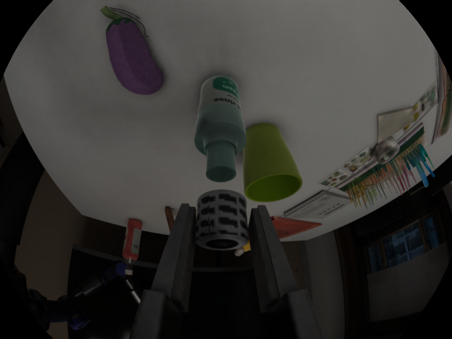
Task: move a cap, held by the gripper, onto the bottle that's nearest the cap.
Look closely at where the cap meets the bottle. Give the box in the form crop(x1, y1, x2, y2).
crop(110, 120, 280, 290)
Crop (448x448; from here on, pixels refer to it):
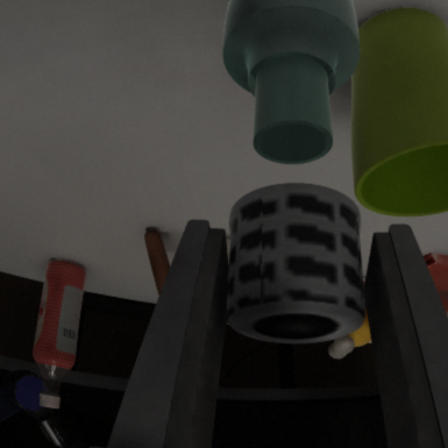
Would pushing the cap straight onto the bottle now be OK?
Not yet. Swing the cap's rear end 8.3° away from the camera, pivoting on its leading end. Shift the cap 7 mm away from the camera. Then slide it straight on.
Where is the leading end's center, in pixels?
(295, 221)
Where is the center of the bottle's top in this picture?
(293, 144)
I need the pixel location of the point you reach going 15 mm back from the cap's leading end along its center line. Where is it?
(295, 287)
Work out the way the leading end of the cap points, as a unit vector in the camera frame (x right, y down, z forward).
[-0.02, -0.72, 0.69]
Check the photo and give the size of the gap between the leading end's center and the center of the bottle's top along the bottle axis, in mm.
24 mm
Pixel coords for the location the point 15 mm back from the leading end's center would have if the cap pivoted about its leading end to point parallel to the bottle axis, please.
(296, 290)
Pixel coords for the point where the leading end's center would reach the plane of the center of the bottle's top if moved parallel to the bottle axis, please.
(293, 128)
